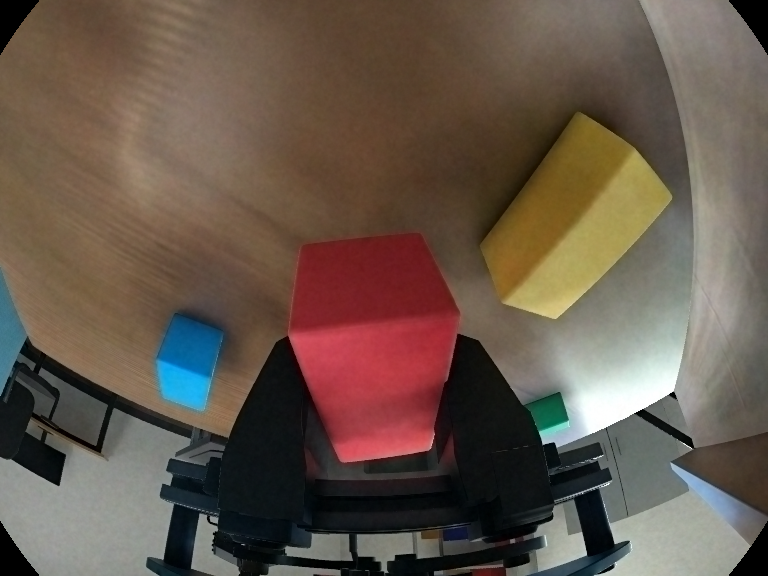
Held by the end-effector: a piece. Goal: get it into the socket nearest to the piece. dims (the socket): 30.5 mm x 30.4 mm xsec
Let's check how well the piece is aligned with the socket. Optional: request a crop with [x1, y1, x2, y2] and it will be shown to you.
[200, 150, 520, 470]
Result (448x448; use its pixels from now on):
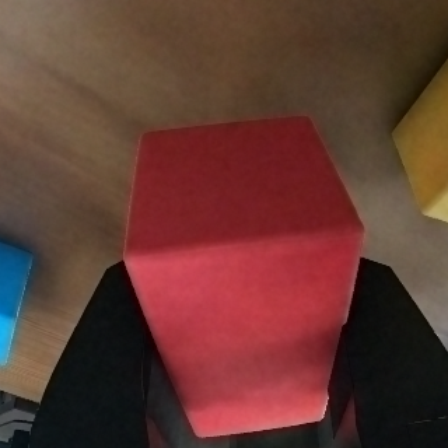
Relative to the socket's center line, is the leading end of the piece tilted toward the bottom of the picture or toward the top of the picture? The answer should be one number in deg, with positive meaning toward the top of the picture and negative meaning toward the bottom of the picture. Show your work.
Leading end at (251, 377)
50 mm back along its center line: (238, 229)
If it were straight, that would be at (241, 266)
The difference has a component of 39.3 px toward the top of the picture
At about 5.41 px/mm, that's 39.3 / 5.41 = 7.3 mm
Its tail end leans asin(7.3 / 50) = 8° that way, so its leading end points toward the bottom of the picture
Answer: -8
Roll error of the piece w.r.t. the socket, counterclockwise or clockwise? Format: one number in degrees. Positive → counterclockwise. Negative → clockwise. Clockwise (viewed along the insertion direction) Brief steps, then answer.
Across its leading end, its midline runs from (191, 384) to (311, 367)
Matched to the socket, that would run from (191, 378) to (312, 373)
So it's rolled about 6° counterclockwise
Answer: +6
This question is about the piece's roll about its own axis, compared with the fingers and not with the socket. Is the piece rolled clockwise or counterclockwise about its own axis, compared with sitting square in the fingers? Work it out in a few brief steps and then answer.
Across its leading end, its midline runs from (191, 384) to (311, 367)
Square in the fingers, that would run from (191, 378) to (312, 373)
So it's rolled about 6° counterclockwise
Answer: Counterclockwise
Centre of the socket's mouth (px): (279, 403)
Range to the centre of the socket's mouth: 13.5 cm
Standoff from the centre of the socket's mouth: 28.0 mm
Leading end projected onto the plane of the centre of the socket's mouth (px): (254, 405)
